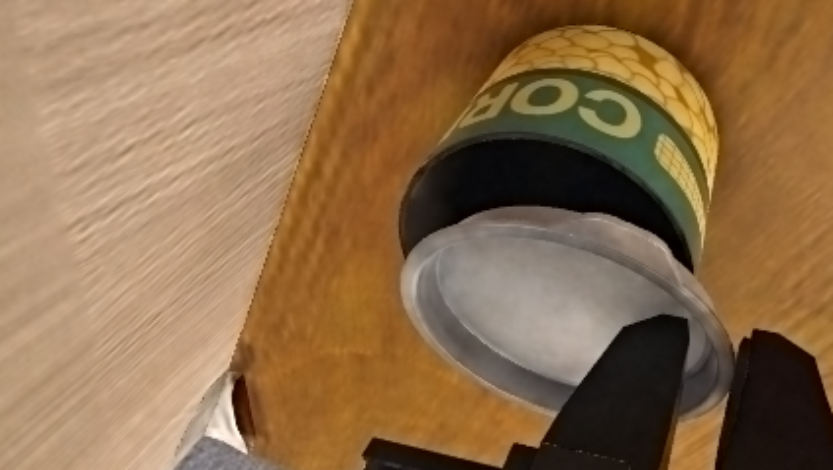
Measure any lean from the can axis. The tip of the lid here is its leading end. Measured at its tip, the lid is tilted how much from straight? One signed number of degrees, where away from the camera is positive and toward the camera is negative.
-10.9°
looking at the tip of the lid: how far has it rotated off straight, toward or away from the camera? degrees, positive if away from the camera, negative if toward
-10.9°
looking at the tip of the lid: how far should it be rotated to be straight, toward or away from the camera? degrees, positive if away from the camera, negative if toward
+10.9°
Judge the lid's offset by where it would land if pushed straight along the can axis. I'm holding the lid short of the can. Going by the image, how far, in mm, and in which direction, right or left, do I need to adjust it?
9.1 mm, left
